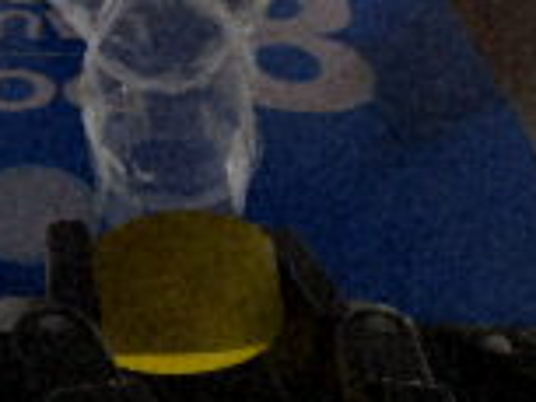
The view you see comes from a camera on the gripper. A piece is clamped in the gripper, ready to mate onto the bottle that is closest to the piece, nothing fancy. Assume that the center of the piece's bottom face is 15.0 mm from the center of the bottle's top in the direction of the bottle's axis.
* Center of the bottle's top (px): (172, 192)
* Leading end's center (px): (177, 260)
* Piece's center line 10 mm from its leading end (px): (182, 310)
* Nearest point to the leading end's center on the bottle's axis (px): (177, 249)
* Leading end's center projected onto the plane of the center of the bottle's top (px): (173, 204)

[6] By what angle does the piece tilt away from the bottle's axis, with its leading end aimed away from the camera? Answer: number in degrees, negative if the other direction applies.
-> -14

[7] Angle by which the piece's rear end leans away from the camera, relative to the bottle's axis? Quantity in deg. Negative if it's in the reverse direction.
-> 14

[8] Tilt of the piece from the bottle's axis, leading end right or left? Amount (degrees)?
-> 1° left

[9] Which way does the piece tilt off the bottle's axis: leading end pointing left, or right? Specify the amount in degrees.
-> 1° left

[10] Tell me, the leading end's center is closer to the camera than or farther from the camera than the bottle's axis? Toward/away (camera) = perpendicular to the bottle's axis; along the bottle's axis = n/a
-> Farther

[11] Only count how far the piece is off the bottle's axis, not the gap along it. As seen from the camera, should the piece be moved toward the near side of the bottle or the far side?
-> near
